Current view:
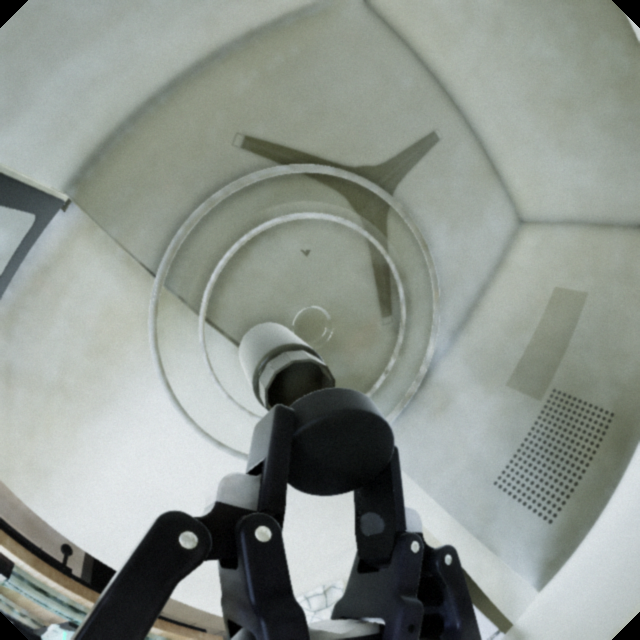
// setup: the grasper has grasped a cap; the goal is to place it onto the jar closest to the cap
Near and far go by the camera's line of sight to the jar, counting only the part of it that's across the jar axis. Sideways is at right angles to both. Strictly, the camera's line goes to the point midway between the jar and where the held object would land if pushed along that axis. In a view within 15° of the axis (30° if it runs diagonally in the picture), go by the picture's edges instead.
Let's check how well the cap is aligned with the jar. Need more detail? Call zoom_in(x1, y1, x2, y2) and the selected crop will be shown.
zoom_in(230, 280, 410, 460)
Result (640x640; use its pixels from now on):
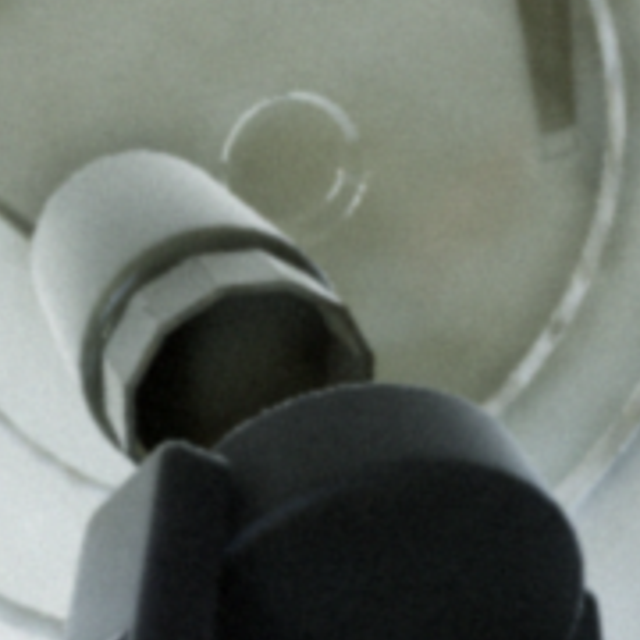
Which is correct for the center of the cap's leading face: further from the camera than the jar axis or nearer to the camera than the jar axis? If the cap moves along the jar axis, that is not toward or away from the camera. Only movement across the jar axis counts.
Further
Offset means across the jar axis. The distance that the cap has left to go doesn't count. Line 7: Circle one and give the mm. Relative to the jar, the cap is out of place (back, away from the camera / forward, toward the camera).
Back, away from the camera, 1.1 mm
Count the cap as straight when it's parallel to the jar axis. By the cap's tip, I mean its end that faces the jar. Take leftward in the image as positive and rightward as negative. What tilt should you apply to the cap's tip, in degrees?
12°
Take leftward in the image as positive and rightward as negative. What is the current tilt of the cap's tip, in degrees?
-12°
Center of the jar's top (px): (253, 406)
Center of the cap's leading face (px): (351, 538)
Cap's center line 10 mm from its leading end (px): (372, 597)
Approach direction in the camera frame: [-0.38, -0.20, 0.90]
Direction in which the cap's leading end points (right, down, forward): [-0.20, -0.30, 0.93]
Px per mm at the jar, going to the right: 7.3
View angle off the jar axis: 32°
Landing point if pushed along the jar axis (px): (253, 415)
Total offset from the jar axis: 1.4 mm
